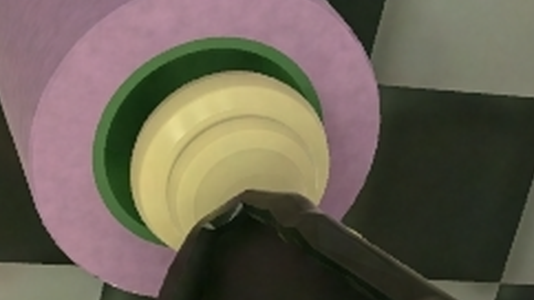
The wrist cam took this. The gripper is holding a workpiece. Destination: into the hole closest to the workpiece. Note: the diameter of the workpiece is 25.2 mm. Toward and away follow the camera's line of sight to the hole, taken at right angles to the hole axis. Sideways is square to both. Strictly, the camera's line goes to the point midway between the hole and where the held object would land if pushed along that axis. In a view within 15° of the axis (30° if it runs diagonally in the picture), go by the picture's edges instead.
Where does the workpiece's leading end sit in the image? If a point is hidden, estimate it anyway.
[225, 160]
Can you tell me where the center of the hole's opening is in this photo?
[209, 146]
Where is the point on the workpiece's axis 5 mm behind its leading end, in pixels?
[236, 177]
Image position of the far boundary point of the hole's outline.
[254, 222]
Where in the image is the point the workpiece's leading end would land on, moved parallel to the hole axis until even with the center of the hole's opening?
[223, 155]
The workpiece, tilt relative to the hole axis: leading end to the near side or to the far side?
far side
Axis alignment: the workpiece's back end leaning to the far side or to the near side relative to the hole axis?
near side
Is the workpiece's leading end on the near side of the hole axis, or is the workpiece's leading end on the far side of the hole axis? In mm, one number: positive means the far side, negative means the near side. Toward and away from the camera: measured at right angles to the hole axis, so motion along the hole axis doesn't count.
2.3
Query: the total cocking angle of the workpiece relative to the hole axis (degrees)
3°
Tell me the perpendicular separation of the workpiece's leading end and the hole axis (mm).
2.4 mm
